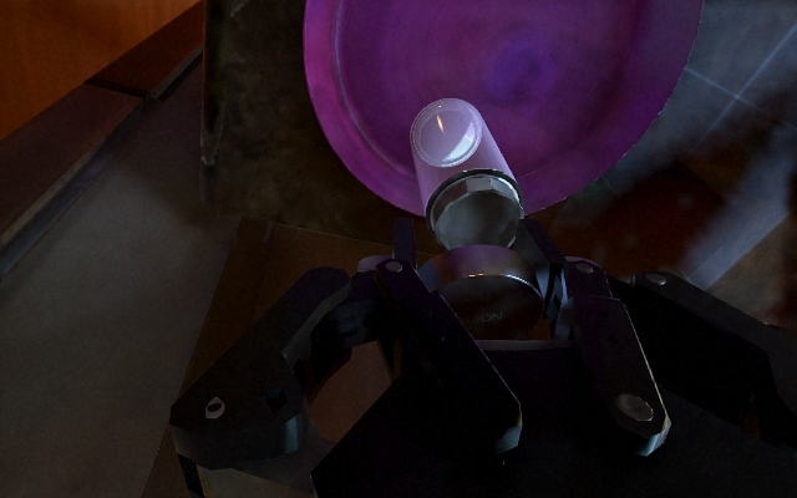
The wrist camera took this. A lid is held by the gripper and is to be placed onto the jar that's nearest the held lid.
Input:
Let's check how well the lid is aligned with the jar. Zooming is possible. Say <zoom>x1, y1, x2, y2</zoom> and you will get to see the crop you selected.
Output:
<zoom>300, 150, 580, 430</zoom>
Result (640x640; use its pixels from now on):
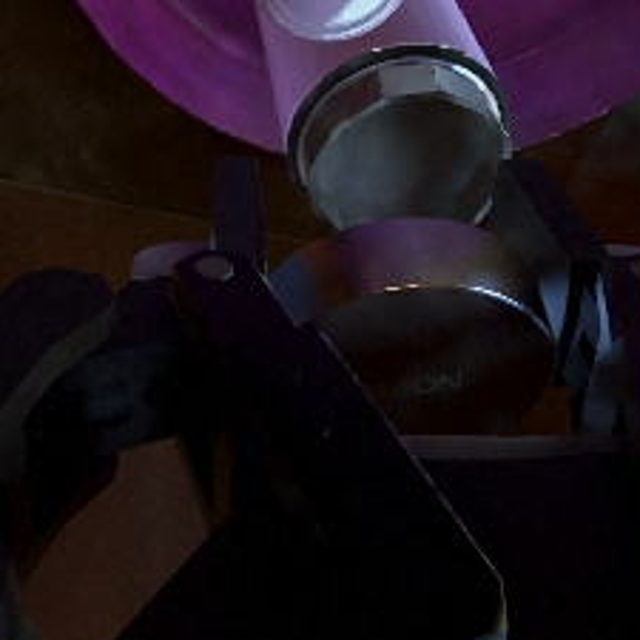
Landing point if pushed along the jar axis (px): [352, 174]
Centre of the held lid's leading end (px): [392, 317]
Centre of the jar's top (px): [410, 177]
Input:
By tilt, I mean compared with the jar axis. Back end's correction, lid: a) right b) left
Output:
a
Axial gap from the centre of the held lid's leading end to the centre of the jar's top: 36.0 mm
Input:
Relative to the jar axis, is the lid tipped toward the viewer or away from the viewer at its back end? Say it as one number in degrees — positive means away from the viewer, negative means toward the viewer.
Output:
+4
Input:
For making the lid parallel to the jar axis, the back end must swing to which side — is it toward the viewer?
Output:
Yes
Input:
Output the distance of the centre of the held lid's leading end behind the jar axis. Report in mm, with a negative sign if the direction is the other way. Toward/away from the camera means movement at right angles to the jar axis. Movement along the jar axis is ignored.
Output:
-5.0
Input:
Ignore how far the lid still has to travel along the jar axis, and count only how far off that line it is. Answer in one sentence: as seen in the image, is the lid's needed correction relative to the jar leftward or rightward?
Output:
Its needed correction is rightward.
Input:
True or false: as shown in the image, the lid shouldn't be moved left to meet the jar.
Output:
True
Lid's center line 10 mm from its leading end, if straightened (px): [406, 366]
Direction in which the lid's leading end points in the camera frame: [-0.02, -0.71, 0.70]
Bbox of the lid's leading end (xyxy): [251, 216, 536, 398]
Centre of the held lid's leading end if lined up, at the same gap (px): [461, 320]
